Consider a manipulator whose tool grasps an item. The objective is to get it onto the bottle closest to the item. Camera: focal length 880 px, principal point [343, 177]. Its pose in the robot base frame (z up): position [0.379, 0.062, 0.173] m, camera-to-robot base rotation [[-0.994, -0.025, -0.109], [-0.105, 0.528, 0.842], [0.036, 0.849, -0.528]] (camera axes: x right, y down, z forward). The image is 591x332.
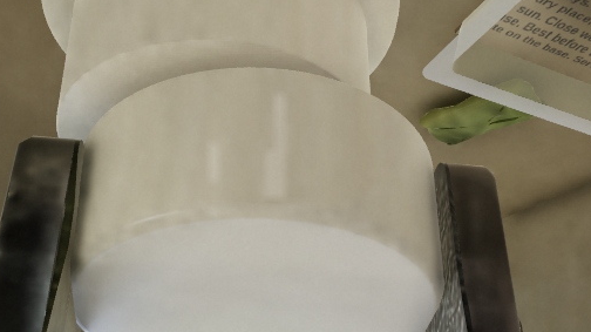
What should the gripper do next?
Move the item 5.5 mm left and 2.1 mm towards the camera. Then guide it straight on.
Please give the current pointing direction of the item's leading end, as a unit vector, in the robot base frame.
[-0.01, 0.03, -1.00]
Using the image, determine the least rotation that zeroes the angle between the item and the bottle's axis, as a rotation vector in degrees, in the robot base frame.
[-2, 0, 0]
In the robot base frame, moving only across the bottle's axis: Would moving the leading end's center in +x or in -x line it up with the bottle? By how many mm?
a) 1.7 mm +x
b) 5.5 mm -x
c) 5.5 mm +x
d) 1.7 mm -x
c
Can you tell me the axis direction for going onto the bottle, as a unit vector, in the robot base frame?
[0.00, 0.00, -1.00]
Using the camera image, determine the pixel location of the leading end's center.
[260, 182]
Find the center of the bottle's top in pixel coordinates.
[219, 145]
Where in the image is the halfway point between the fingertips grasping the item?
[261, 177]
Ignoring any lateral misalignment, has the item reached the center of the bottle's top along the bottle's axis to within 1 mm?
no
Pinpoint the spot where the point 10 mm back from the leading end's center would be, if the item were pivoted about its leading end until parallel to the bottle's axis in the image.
[259, 250]
